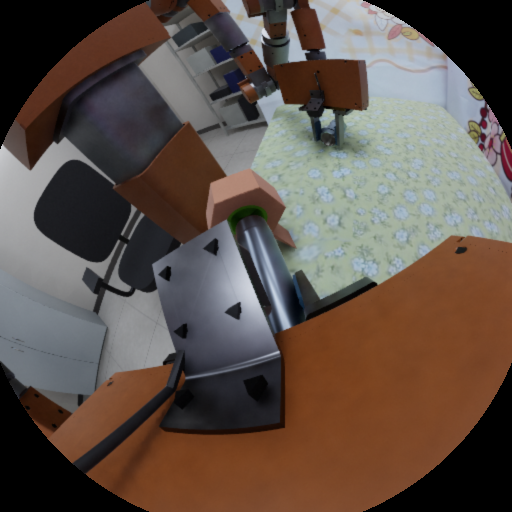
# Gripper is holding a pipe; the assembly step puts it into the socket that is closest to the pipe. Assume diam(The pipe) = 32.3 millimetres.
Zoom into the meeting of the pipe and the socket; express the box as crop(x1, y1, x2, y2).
crop(180, 170, 370, 360)
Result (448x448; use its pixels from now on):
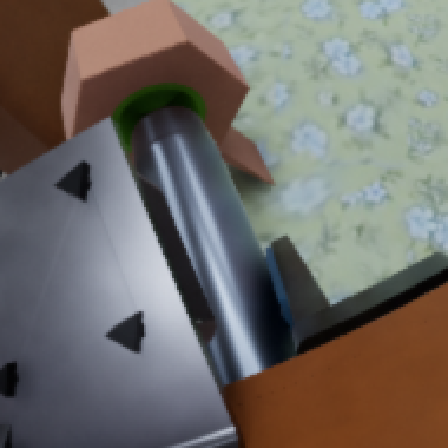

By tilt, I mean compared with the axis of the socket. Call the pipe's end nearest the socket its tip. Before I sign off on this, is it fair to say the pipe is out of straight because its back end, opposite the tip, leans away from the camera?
No

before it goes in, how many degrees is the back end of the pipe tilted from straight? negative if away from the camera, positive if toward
+2.1°

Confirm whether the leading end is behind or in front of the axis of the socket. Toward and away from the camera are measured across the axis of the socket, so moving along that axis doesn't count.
In front
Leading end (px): (166, 132)
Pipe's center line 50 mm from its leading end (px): (203, 235)
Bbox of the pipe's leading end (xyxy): [130, 104, 201, 157]
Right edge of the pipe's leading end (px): (201, 120)
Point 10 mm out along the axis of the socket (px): (164, 138)
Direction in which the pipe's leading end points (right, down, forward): [-0.27, -0.78, 0.56]
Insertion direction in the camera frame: [-0.26, -0.80, 0.53]
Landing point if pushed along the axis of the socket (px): (158, 110)
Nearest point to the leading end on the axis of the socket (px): (166, 143)
